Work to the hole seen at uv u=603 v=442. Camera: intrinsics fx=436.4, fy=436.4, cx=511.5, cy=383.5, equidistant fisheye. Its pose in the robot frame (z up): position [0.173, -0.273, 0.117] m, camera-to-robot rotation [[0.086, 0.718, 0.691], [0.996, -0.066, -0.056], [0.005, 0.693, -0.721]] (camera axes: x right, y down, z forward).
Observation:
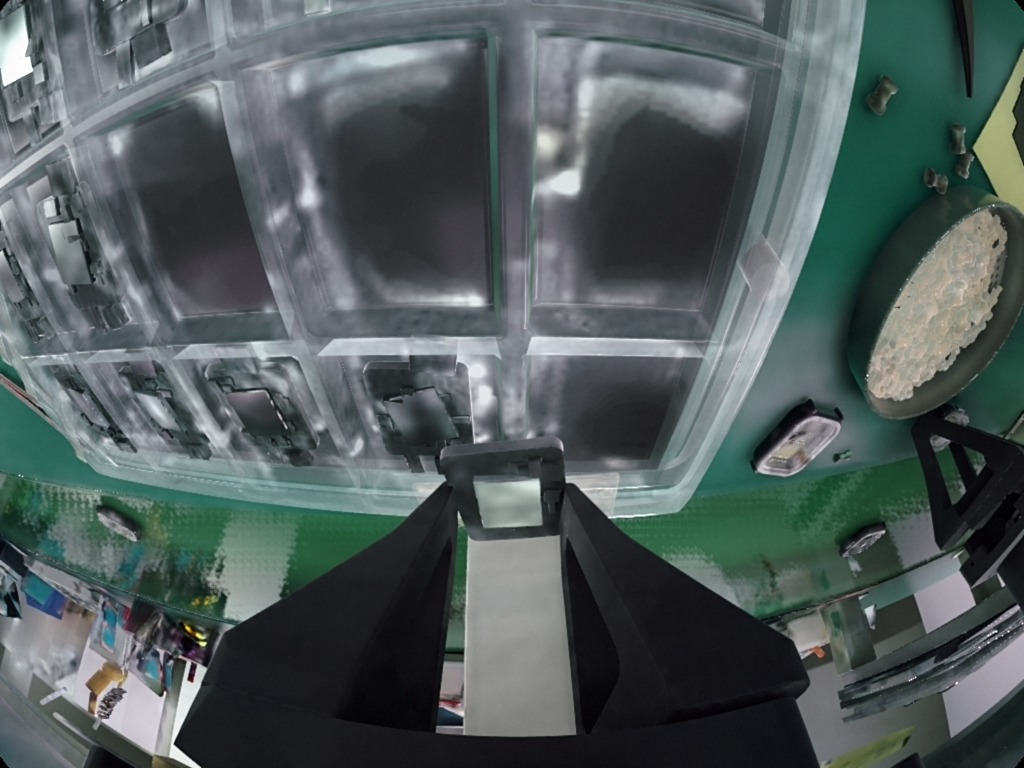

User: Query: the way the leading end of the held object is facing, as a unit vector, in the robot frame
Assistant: [0.10, 0.00, -0.99]

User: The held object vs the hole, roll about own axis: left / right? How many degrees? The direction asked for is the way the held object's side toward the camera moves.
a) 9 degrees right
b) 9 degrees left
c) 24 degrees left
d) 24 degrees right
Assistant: b

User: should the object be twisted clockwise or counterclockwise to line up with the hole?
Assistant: clockwise

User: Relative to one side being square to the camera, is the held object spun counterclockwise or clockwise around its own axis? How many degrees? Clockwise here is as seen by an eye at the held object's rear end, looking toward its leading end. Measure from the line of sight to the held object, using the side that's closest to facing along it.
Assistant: Counterclockwise, 8 degrees

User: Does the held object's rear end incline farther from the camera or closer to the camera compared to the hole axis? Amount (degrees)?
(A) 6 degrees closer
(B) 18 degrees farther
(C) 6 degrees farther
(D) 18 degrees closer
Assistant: A

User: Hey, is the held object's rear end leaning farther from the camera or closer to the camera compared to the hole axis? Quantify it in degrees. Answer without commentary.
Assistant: Closer, 6 degrees

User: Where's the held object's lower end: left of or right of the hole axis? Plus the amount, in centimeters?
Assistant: Left, 2.64 cm

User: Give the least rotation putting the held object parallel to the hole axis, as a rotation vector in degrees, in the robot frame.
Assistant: [0, 6, 0]

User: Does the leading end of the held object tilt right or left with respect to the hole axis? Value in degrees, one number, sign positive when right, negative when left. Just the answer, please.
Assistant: 0

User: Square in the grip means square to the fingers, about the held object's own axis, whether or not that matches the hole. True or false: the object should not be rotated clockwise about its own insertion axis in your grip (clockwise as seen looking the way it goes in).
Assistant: False

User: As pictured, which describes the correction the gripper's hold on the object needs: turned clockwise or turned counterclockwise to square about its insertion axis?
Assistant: It needs to be turned clockwise.

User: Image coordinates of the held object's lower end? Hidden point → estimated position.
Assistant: (510, 491)

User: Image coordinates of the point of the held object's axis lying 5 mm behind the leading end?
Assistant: (510, 506)

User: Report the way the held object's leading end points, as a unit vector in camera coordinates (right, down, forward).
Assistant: [0.00, -0.62, 0.79]

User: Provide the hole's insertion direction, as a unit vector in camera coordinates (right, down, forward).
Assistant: [-0.01, -0.69, 0.72]

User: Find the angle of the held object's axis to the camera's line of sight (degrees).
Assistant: 52 degrees

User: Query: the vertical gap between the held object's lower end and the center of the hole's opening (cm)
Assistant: 1.46 cm

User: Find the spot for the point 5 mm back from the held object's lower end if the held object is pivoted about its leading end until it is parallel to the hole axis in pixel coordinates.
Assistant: (510, 507)

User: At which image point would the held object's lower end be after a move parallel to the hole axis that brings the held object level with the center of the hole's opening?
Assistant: (510, 447)
